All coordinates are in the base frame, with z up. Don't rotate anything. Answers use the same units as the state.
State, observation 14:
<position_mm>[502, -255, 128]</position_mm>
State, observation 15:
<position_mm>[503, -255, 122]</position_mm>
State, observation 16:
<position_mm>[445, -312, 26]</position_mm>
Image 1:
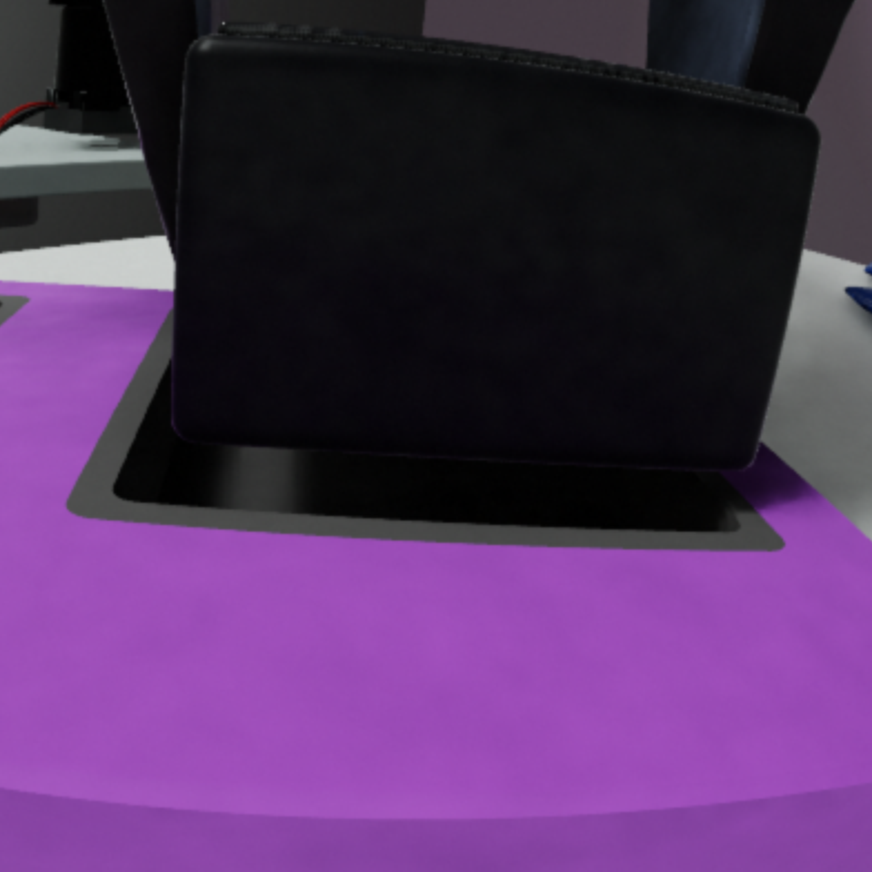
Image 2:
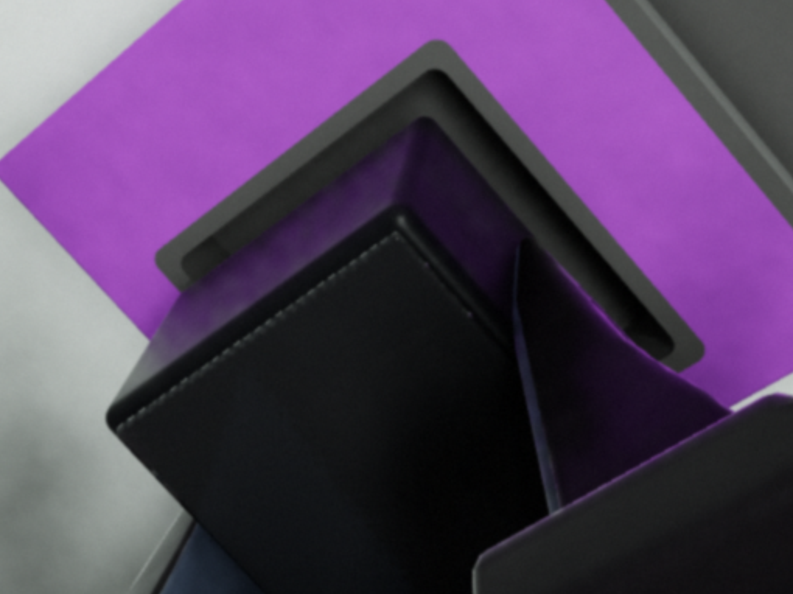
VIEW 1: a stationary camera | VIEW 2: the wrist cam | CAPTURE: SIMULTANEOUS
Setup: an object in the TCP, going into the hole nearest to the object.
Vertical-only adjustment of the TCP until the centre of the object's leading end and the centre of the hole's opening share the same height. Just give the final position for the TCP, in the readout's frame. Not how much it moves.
[445, -312, 23]

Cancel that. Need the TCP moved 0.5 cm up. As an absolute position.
[445, -312, 31]
